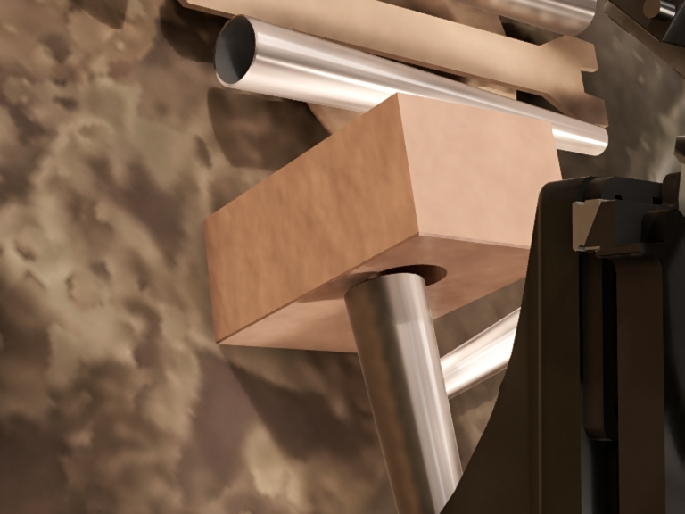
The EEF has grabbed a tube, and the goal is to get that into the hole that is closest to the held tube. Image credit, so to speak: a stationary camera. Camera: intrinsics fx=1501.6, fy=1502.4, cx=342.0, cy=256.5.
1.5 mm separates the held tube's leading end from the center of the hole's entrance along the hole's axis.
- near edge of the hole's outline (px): (403, 265)
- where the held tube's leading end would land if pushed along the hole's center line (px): (383, 282)
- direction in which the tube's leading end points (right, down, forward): [-0.20, -0.92, 0.33]
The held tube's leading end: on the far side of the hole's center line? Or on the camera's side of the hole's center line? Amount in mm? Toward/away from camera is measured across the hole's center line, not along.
0 mm
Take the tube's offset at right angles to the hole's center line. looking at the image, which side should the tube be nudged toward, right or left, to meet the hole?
right
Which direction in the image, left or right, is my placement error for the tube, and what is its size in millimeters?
Left, 6 mm
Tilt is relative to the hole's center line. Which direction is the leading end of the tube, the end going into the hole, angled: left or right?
left
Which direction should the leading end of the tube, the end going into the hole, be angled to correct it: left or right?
right
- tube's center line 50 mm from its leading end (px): (427, 481)
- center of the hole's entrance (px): (405, 278)
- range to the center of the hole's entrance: 37.9 cm
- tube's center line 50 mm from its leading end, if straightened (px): (412, 484)
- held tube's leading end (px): (383, 288)
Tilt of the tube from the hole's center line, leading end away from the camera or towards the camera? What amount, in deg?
away, 1 deg
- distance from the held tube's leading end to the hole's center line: 6 mm
